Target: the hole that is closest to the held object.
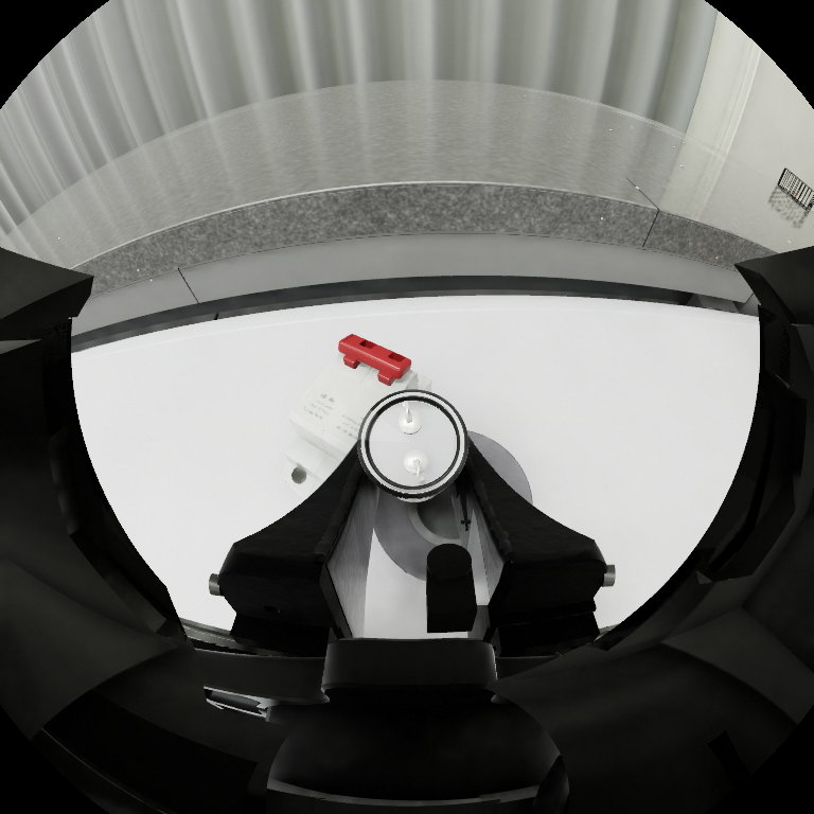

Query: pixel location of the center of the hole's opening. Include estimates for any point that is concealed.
[453, 502]
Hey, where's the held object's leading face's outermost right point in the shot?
[451, 469]
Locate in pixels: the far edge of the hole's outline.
[457, 468]
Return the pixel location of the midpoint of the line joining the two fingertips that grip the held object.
[414, 457]
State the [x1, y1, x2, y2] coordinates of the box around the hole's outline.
[416, 468, 489, 539]
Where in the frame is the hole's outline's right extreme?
[489, 506]
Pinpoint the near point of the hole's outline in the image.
[448, 539]
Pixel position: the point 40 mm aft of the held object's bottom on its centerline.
[413, 444]
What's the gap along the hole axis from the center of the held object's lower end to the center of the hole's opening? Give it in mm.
Hard to tell when looking along the axis: about 13 to 29 mm. A look from the side would settle it.
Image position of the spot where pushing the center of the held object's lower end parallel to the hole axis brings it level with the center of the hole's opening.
[415, 479]
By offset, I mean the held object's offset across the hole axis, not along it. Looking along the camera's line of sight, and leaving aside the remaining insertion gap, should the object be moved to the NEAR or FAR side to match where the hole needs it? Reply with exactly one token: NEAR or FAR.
NEAR
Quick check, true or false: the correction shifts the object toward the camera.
True
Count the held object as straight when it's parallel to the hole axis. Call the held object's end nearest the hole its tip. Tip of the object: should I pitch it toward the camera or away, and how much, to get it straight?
Toward, 12°
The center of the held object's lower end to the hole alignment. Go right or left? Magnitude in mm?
right, 17.1 mm
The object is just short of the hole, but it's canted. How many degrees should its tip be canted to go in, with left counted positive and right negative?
-2°
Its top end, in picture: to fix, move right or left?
left
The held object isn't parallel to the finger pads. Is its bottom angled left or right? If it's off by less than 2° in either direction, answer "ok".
ok
